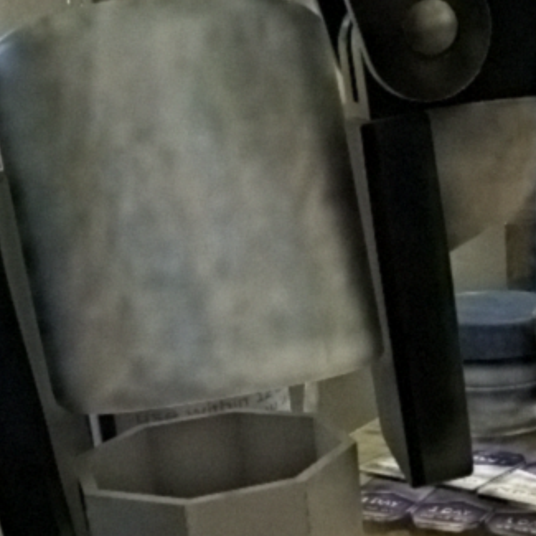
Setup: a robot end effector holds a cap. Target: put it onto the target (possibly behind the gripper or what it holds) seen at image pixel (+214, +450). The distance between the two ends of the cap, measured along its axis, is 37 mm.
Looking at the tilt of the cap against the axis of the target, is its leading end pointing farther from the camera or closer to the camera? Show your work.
If it were straight, the cap would be seen about 75° from end-on
It's seen about 85° from end-on
Its tail end leans 85 - 75 = 10° farther from the camera, so its leading end points closer to the camera
=> closer
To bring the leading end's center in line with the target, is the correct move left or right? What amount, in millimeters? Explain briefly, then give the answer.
Leading end at (228, 385), target at (214, 450)
Gap along the axis ≈ 6.0 mm
Pushed straight on, it lands at (235, 438)
Its miss has a component of 22.1 px right
Scale that way ≈ 9.46 px/mm
Offset = 22.1 / 9.46 = 2.3 mm
=> left, 2.3 mm
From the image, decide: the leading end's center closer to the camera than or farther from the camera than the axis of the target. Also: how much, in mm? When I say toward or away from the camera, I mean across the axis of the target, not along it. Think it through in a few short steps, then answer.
Leading end at (228, 385), target at (214, 450)
Gap along the axis ≈ 6.0 mm
Pushed straight on, it lands at (235, 438)
Its miss has a component of 9.1 px farther from the camera
Scale that way ≈ 2.92 px/mm
Offset = 9.1 / 2.92 = 3.1 mm
=> farther, 3.1 mm
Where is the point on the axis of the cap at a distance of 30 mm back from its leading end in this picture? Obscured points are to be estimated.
(175, 99)
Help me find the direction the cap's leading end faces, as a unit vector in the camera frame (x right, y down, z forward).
[0.15, 0.98, 0.15]
